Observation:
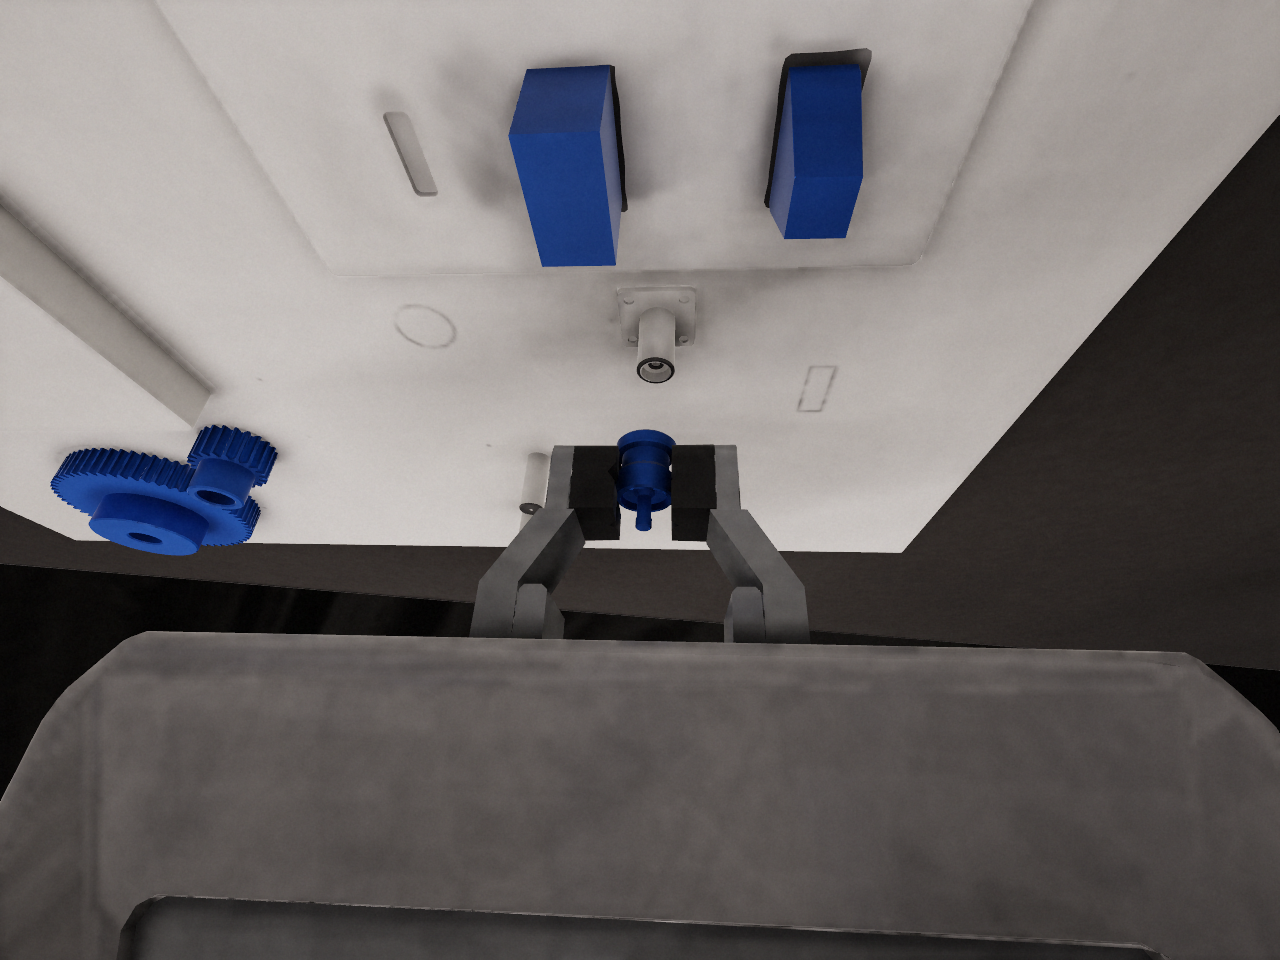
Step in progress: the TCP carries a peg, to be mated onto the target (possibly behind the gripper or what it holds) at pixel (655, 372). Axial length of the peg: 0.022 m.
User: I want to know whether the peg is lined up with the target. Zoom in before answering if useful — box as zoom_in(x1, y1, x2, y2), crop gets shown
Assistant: zoom_in(520, 310, 780, 570)
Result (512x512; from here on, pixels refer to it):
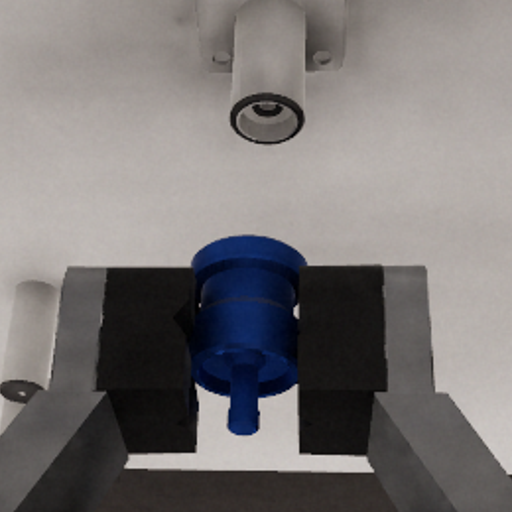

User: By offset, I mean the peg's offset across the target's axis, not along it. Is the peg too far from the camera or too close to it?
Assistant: Too far from the camera, by 20 mm.

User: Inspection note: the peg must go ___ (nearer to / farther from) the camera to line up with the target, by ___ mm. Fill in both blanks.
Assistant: Nearer to, 20 mm

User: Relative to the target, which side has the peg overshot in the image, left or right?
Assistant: Left

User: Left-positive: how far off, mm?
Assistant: 1 mm

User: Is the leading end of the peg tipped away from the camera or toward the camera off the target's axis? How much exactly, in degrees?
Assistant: 0°

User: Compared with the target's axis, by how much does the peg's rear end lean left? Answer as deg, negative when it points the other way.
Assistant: 0
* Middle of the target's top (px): (267, 122)
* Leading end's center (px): (249, 266)
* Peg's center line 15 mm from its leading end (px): (245, 373)
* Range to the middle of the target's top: 12.9 cm
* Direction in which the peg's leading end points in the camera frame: [0.03, -0.87, 0.50]
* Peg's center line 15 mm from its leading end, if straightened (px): (244, 374)
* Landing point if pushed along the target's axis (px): (251, 223)
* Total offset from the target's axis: 2.0 cm
